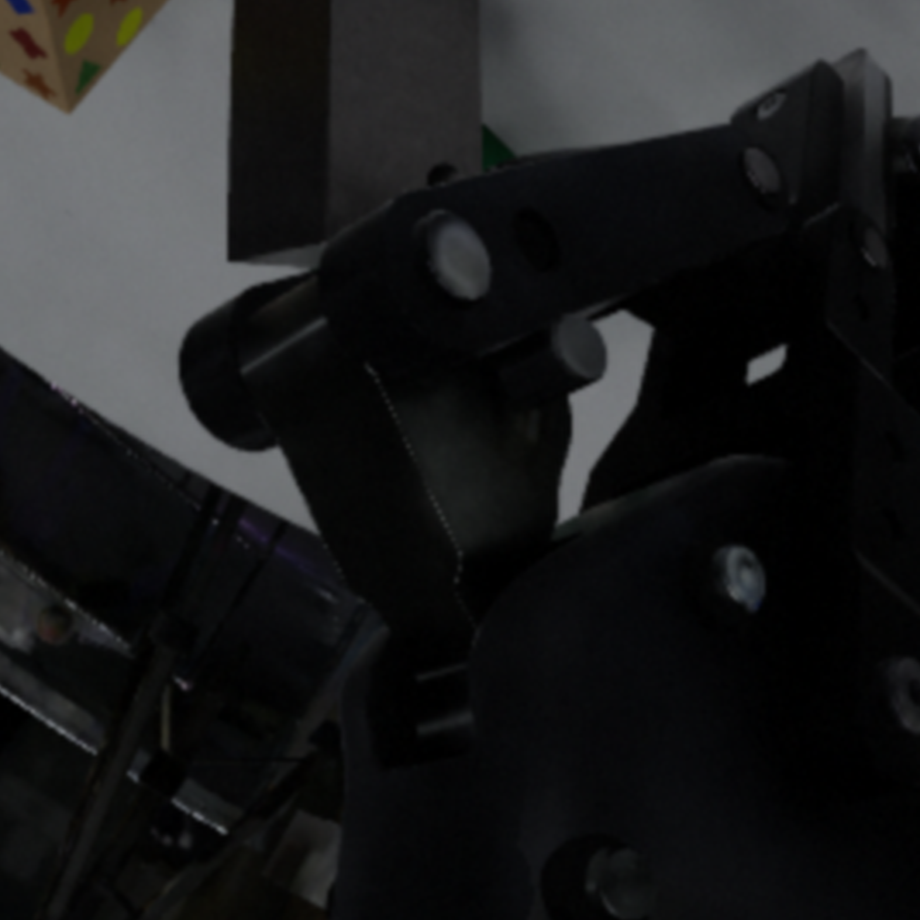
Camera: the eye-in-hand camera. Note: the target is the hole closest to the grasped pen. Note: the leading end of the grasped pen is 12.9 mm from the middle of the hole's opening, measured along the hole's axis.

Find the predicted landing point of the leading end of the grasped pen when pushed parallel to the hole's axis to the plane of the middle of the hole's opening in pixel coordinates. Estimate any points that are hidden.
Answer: [453, 184]

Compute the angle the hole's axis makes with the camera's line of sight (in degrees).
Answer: 36.5

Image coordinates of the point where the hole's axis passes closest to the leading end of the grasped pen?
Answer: [483, 177]

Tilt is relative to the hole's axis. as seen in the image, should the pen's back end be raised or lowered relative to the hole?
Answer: it should be raised.

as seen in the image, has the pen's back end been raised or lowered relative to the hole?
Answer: it's been lowered.

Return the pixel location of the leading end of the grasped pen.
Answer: [490, 175]

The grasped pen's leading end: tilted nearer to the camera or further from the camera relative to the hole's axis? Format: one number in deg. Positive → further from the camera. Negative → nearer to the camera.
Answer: 12.6

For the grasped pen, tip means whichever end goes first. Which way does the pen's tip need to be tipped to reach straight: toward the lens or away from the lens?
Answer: Toward the lens, by 12.6°.

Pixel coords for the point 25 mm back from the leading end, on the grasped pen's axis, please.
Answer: [549, 172]

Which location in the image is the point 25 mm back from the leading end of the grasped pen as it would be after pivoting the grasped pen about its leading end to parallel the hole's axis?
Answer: [570, 155]

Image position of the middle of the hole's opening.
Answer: [446, 186]

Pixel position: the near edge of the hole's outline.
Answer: [427, 191]

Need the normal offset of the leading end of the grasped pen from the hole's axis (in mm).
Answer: 2.0
